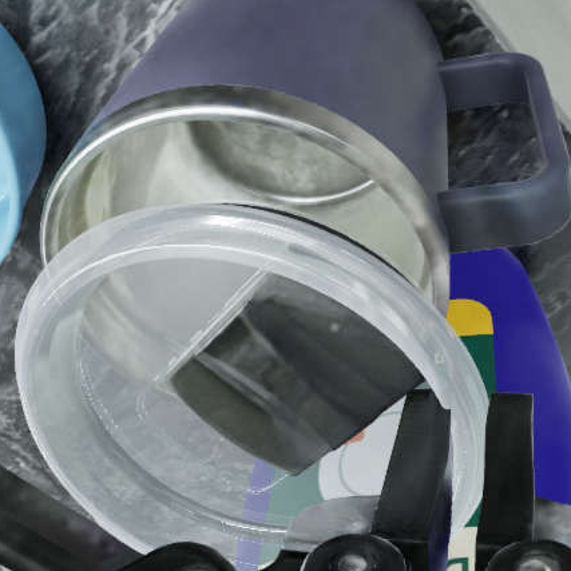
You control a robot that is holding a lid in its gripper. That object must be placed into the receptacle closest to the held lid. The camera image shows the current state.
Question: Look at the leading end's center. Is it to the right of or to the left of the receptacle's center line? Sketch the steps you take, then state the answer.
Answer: Leading end at (258, 385), receptacle at (235, 295)
Gap along the axis ≈ 22.2 mm
Pushed straight in, it lands at (277, 305)
Its miss has a component of 43.2 px to the right
Scale that way ≈ 4.73 px/mm
Offset = 43.2 / 4.73 = 9.1 mm
=> right

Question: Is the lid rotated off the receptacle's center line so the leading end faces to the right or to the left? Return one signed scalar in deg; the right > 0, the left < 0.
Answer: 7

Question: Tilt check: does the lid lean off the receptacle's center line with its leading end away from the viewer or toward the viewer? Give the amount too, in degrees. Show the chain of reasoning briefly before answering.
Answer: If it were straight, the lid would be seen about 51° from end-on
It's seen about 42° from end-on
Its tail end leans 51 - 42 = 9° toward the viewer, so its leading end points away from the viewer
=> away, 9°

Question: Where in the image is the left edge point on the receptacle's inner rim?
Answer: (50, 242)

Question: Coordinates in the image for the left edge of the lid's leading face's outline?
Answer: (73, 318)

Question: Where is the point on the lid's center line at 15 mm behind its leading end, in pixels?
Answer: (237, 438)

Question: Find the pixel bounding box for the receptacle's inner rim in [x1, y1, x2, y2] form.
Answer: [52, 123, 431, 418]

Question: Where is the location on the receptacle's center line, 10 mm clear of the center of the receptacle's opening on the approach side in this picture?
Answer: (225, 328)

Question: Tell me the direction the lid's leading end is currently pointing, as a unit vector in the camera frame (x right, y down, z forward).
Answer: [0.07, -0.51, 0.86]

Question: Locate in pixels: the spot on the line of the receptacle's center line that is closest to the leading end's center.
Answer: (212, 374)

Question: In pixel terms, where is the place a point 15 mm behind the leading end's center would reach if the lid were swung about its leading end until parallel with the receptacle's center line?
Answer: (245, 449)
